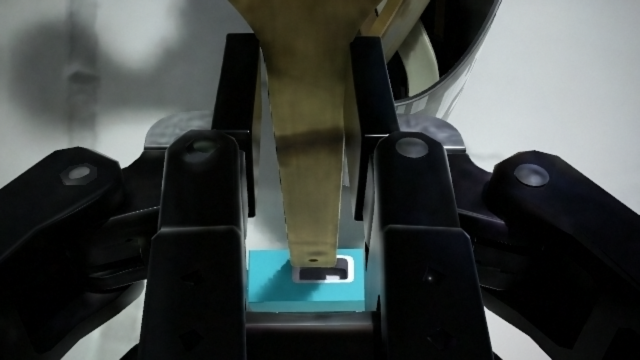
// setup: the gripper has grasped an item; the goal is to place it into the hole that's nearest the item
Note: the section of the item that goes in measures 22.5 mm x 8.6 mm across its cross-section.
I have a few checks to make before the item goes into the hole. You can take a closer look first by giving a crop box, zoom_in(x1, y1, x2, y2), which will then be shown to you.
zoom_in(240, 170, 380, 310)
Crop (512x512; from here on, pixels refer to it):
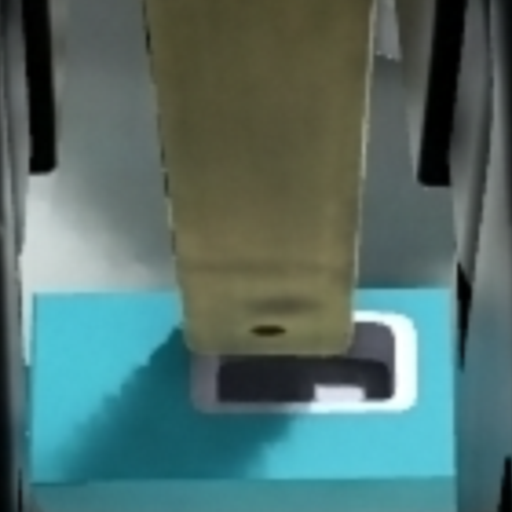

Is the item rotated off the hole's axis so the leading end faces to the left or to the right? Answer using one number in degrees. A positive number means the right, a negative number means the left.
-1

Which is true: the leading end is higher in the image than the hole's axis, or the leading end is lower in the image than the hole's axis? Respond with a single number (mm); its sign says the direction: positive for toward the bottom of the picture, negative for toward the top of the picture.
-3.8

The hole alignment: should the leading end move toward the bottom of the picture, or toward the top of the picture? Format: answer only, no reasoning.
down

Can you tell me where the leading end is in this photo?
(268, 328)

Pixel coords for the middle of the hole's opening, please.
(303, 360)

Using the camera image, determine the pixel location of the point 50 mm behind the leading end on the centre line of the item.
(266, 216)

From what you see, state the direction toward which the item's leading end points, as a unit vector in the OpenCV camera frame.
[0.00, 0.38, 0.93]

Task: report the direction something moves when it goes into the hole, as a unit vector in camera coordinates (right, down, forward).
[0.01, 0.37, 0.93]

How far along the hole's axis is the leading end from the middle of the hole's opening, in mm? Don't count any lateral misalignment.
Unclear from nearly end-on: roughly 0 to 8 mm. A look from the side would settle it.

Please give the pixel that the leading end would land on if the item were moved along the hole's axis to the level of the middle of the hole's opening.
(269, 333)

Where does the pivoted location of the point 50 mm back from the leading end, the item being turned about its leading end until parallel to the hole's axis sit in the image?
(261, 222)

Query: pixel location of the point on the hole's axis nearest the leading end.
(303, 356)
